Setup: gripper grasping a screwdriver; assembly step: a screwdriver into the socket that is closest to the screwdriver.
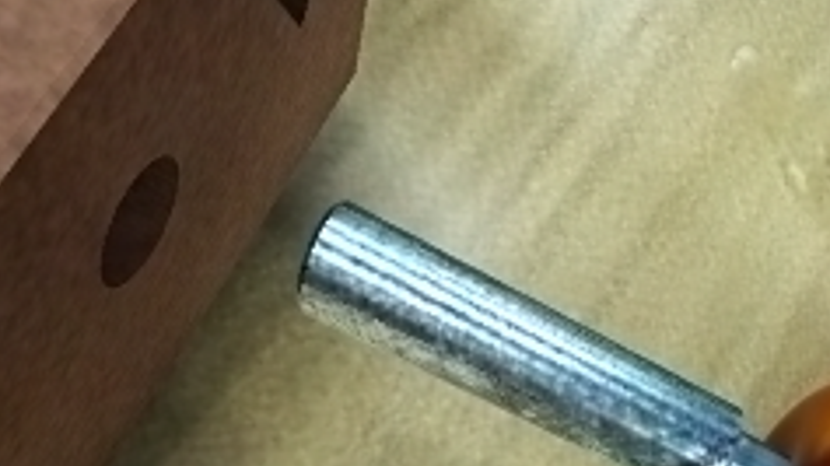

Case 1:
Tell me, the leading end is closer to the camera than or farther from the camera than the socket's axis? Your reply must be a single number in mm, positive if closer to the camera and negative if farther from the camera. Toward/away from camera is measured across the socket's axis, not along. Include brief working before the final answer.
Leading end at (320, 254), socket at (141, 223)
Gap along the axis ≈ 11.8 mm
Pushed straight in, it lands at (182, 172)
Its miss has a component of 15.7 px farther from the camera
Scale that way ≈ 4.33 px/mm
Offset = 15.7 / 4.33 = 3.6 mm
=> -3.6
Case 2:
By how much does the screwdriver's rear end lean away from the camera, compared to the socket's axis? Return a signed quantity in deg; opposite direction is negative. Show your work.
If it were straight, the screwdriver would be seen about 82° from end-on
It's seen about 77° from end-on
Its rear end leans 82 - 77 = 5° closer to the camera, so its leading end points farther from the camera
=> -5
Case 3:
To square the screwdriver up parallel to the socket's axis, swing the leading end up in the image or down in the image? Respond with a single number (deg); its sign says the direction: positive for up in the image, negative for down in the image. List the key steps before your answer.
Leading end at (320, 254)
30 mm back along its center line: (624, 409)
If it were straight, that would be at (610, 427)
The difference has a component of 21.9 px up in the image
At about 10.37 px/mm, that's 21.9 / 10.37 = 2.1 mm
Its rear end leans asin(2.1 / 30) = 4° that way, so its leading end points down in the image
=> 4
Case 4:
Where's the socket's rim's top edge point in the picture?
(172, 157)
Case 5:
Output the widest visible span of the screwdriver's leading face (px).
121 px
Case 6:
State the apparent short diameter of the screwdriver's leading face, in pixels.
30 px
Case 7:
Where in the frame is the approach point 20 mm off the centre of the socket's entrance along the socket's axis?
(377, 357)
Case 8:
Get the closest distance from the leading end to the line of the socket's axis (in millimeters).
6.3 mm
